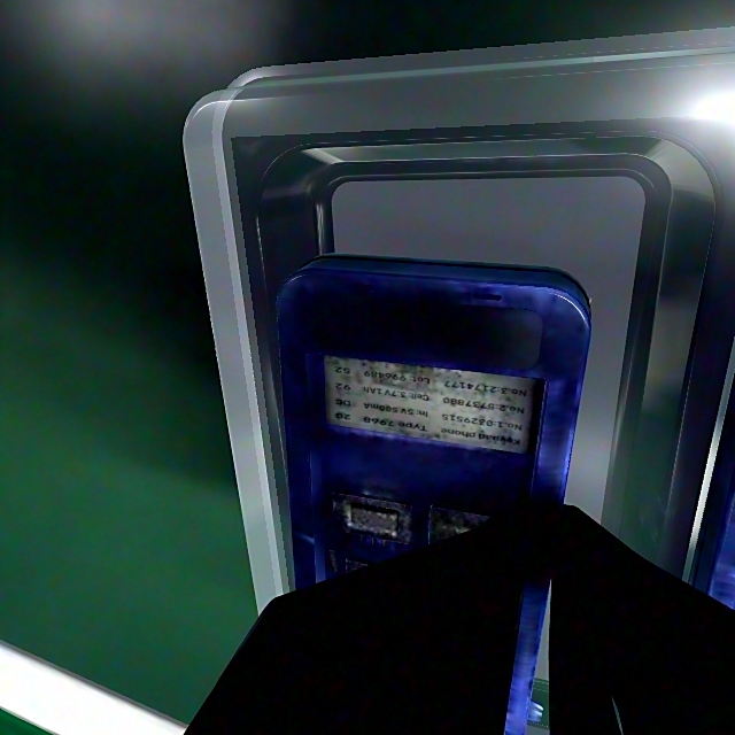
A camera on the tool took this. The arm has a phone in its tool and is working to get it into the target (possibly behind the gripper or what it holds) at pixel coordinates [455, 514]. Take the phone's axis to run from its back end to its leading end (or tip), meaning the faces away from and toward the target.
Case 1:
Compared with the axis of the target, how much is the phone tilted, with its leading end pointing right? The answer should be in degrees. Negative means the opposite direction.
-1

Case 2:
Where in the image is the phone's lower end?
[430, 538]

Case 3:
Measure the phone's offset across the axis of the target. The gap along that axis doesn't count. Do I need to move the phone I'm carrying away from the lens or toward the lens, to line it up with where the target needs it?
I need to move it toward the lens.

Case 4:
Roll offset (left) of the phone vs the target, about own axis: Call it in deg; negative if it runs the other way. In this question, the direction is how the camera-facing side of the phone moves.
-3

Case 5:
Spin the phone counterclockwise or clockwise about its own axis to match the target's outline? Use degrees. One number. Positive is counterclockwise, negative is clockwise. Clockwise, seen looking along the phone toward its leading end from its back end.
+3

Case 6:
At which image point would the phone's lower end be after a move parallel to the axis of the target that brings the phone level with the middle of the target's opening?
[433, 529]

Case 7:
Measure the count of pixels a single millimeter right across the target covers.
4.5

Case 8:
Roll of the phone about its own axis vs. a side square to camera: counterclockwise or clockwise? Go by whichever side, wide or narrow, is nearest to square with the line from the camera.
counterclockwise

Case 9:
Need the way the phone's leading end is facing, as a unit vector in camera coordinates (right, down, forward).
[0.28, -0.38, 0.88]

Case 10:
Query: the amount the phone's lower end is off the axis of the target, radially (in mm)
7
